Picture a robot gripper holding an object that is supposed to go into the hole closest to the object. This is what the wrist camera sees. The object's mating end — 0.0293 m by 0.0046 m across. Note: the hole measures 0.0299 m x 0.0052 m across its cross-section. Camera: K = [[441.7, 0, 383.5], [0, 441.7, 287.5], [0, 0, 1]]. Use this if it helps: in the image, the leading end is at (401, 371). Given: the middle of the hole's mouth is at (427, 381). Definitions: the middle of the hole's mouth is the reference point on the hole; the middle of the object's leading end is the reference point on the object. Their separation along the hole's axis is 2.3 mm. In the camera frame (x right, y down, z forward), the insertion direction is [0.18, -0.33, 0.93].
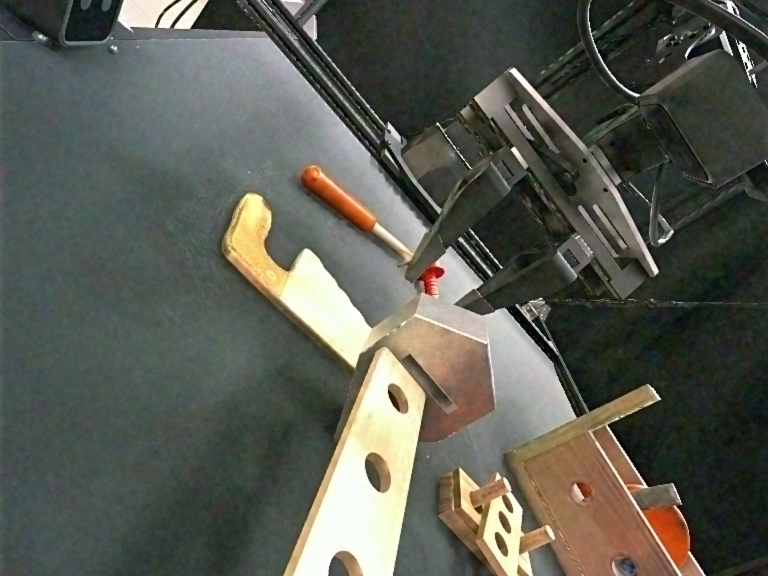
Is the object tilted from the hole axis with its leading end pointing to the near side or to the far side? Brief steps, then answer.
If it were straight, the object would be seen about 31° from end-on
It's seen about 34° from end-on
Its back end leans 34 - 31 = 3° to the far side, so its leading end points to the near side
=> near side
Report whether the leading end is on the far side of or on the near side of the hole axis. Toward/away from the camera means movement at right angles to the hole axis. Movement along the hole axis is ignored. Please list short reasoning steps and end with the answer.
Leading end at (401, 371), hole at (427, 381)
Gap along the axis ≈ 2.3 mm
Pushed straight in, it lands at (402, 369)
Its miss has a component of 6.6 px to the near side
Scale that way ≈ 2.0 px/mm
Offset = 6.6 / 2.0 = 3.3 mm
=> near side
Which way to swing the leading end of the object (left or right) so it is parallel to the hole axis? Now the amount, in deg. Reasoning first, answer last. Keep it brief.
Leading end at (401, 371)
50 mm back along its center line: (377, 456)
If it were straight, that would be at (379, 449)
The difference has a component of 0.7 px left
At about 3.08 px/mm, that's 0.7 / 3.08 = 0.2 mm
Its back end leans asin(0.2 / 50) = 0° that way
=> 0°
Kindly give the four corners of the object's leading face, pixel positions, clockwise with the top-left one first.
(377, 349), (385, 344), (425, 393), (417, 397)
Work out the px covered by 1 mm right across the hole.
2.3
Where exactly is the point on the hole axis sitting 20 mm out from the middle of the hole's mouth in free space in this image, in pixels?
(422, 408)
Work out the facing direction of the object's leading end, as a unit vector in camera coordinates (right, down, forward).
[0.19, -0.38, 0.90]
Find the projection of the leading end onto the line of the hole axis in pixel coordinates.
(426, 384)
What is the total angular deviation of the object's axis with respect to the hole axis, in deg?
3
